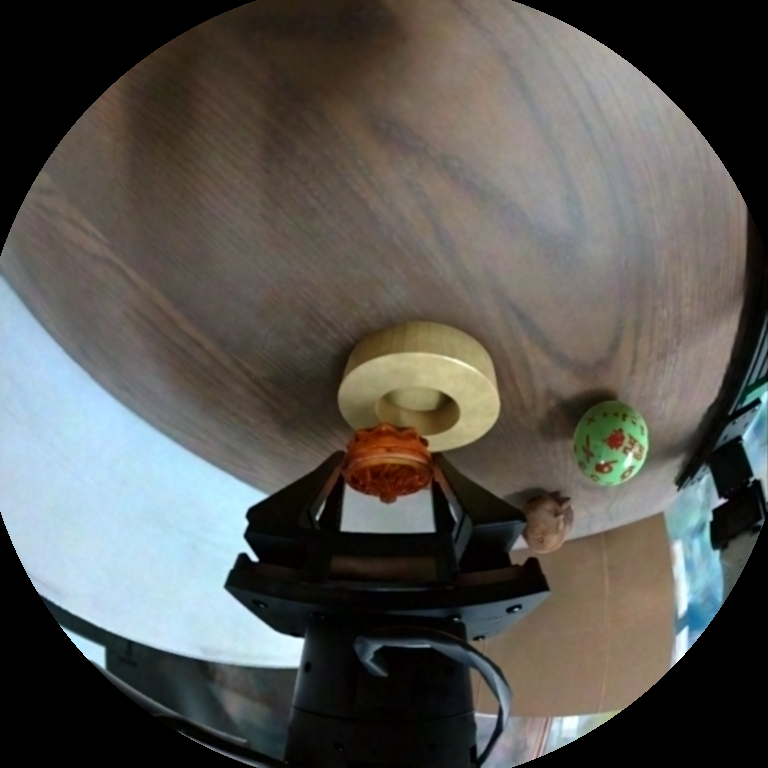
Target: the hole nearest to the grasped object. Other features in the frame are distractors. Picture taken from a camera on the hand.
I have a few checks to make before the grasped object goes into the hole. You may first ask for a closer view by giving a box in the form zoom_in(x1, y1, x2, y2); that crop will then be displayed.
zoom_in(260, 300, 490, 530)
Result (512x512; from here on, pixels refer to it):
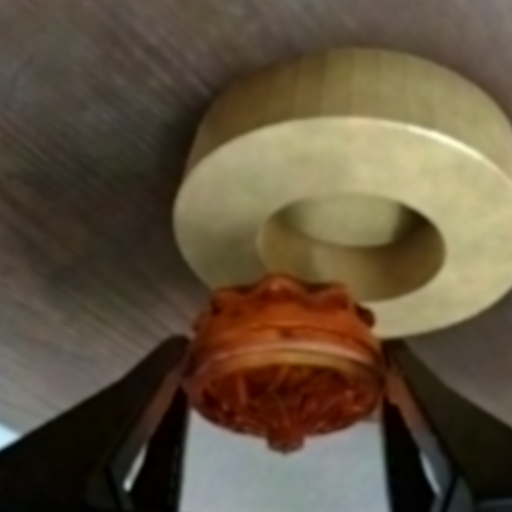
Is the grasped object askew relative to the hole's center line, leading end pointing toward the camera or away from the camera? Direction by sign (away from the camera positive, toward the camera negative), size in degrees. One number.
+4.3
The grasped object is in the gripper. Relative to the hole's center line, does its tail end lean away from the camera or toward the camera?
toward
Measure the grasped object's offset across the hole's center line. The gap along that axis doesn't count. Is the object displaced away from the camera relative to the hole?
Yes
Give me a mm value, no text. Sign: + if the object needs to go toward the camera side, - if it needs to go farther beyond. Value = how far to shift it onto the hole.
7.5
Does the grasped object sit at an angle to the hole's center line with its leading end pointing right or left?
left
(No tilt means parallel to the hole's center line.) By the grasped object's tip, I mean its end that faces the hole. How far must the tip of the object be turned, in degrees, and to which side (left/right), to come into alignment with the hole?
7.7 degrees, right
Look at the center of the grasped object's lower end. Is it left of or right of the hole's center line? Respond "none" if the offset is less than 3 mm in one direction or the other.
left
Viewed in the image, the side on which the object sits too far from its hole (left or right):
Left
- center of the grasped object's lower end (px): (284, 326)
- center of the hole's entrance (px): (351, 254)
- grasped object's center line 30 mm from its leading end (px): (285, 426)
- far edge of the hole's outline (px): (342, 302)
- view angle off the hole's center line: 54.7 degrees
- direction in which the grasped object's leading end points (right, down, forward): [0.00, -0.70, 0.71]
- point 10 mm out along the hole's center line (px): (349, 284)
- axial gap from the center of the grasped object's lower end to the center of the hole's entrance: 2.13 cm
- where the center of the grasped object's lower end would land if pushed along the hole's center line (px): (293, 262)
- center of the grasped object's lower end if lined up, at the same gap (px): (346, 319)
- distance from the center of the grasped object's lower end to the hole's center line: 1.79 cm
